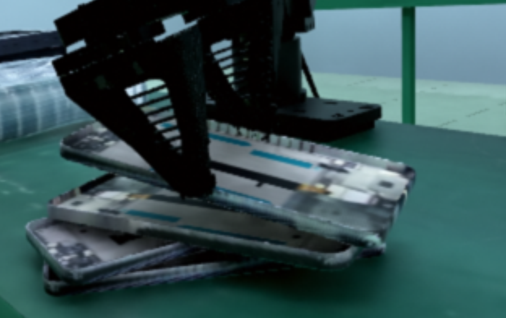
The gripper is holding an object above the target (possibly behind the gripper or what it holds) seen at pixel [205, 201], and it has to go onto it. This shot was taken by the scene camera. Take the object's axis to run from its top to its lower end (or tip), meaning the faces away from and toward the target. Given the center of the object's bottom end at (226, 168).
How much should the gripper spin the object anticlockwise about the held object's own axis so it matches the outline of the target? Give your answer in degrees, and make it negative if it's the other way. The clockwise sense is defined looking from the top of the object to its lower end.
-2.1
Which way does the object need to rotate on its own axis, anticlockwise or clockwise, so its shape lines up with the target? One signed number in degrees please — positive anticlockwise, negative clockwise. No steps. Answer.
-2.1
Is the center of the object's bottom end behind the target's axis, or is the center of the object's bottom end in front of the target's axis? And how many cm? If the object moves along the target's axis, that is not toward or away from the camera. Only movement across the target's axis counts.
Can't tell exactly from this view: somewhere between 0.60 cm in front and 0.50 cm behind. A closer look or another angle would help.
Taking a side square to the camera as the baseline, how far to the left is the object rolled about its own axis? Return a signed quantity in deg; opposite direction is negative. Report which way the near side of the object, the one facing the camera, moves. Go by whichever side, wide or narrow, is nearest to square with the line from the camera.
23.4
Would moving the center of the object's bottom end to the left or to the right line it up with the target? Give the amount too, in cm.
1.22 cm left
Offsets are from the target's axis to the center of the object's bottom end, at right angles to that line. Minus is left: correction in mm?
-12.2 mm
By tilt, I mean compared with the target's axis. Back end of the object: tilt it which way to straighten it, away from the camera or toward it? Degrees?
Away from the camera, 9.3°
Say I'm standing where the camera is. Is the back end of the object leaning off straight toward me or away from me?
Toward
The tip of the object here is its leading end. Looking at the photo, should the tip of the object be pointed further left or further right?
It should be pointed further right.
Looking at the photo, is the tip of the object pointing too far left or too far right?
It's pointing too far left.
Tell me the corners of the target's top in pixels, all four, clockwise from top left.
(38, 204), (120, 166), (394, 197), (343, 257)
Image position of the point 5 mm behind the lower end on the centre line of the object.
(227, 159)
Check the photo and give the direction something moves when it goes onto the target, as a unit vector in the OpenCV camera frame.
[0.10, 0.97, 0.20]
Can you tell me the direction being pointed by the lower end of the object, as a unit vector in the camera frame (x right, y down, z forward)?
[0.01, 0.93, 0.37]
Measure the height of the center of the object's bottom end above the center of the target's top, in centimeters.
1.76
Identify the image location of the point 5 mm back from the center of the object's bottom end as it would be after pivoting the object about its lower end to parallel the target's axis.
(226, 159)
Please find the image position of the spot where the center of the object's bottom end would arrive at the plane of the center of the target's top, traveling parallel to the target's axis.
(228, 201)
